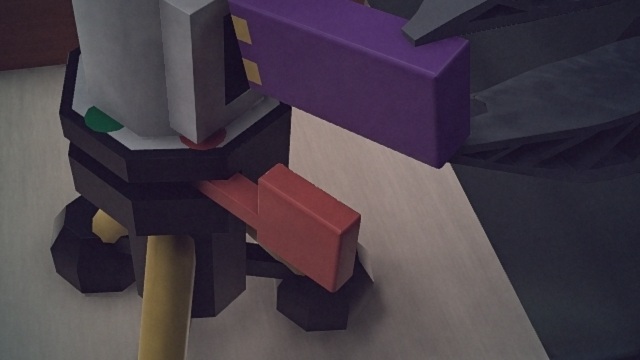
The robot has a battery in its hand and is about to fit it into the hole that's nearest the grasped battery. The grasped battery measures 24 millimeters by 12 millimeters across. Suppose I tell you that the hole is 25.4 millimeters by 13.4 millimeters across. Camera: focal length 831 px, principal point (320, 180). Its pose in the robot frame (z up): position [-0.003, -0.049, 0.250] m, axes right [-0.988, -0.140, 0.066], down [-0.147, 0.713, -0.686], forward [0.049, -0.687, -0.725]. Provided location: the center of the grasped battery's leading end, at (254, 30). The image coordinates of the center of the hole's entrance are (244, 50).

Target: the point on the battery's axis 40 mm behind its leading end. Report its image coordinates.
(414, 92)
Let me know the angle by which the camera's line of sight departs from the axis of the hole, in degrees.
58.0°
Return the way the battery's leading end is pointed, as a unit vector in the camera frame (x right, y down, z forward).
[-0.79, -0.38, 0.49]
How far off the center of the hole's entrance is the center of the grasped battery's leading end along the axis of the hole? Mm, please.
5 mm
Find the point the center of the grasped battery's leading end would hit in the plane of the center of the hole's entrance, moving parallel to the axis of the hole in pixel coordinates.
(236, 20)
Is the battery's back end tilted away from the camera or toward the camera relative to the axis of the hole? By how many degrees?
toward, 5.7°
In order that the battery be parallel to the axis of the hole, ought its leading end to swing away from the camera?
no
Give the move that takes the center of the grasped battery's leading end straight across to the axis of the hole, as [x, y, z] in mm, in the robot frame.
[-1.3, -2.2, -9.5]
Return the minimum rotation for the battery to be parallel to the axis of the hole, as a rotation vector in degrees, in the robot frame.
[-4, -7, -1]
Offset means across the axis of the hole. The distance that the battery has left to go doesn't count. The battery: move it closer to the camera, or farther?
Farther
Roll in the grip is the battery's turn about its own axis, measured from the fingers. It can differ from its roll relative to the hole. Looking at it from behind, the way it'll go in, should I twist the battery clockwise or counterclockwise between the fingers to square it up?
clockwise
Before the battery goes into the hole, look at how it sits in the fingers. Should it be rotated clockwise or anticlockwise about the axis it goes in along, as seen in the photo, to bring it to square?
It should be rotated clockwise.
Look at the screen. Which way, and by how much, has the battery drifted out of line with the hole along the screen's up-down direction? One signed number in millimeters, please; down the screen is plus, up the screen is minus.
-5 mm
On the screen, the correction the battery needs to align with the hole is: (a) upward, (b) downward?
(b) downward
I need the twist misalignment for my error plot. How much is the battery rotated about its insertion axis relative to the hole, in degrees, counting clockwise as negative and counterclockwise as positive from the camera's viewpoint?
7.6°
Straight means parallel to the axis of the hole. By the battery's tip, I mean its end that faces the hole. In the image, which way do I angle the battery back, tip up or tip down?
Tip up
